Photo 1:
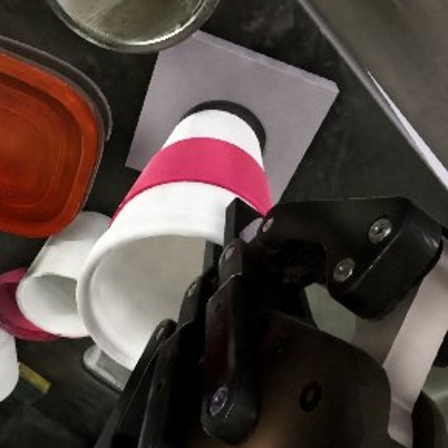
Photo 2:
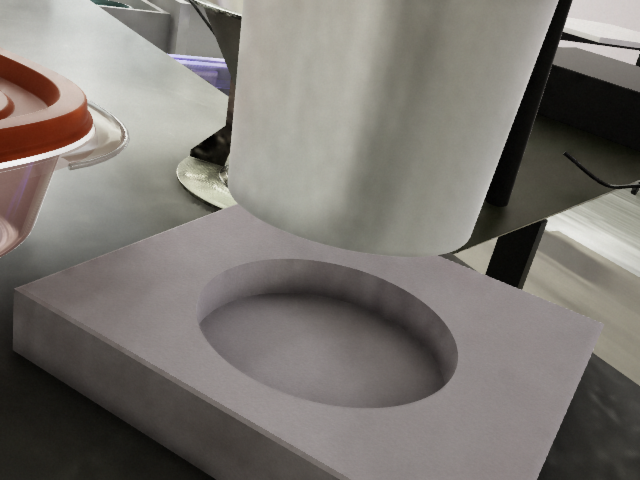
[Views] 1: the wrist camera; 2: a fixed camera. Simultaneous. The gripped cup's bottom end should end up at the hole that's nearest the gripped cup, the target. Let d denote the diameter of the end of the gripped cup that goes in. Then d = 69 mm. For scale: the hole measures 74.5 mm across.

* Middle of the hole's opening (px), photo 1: [219, 143]
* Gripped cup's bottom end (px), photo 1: [213, 153]
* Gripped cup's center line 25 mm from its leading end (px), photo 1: [210, 168]
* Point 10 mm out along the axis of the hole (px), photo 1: [219, 149]
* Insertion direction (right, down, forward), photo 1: [0.10, -0.51, 0.85]
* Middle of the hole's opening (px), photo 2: [328, 321]
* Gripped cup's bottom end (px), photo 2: [348, 208]
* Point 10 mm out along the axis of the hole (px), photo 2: [336, 291]
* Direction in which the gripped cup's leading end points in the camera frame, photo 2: [-0.20, 0.92, 0.35]
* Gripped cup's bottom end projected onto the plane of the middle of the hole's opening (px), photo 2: [325, 305]
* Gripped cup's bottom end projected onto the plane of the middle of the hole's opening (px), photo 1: [216, 134]

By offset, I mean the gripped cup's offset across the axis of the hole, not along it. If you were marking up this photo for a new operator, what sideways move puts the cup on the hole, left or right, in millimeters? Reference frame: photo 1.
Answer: Right, 3 mm

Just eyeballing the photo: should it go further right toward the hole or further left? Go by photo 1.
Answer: It should go further right.

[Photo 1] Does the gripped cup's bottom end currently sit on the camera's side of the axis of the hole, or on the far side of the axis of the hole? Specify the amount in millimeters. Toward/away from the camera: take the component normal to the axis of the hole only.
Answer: 8 mm to the camera's side

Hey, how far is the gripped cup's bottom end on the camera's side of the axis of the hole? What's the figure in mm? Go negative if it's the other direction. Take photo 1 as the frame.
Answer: 8

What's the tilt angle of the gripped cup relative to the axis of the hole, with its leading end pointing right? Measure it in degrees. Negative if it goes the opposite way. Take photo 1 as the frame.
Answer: 1.2

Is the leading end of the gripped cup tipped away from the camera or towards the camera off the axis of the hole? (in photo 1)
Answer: Away
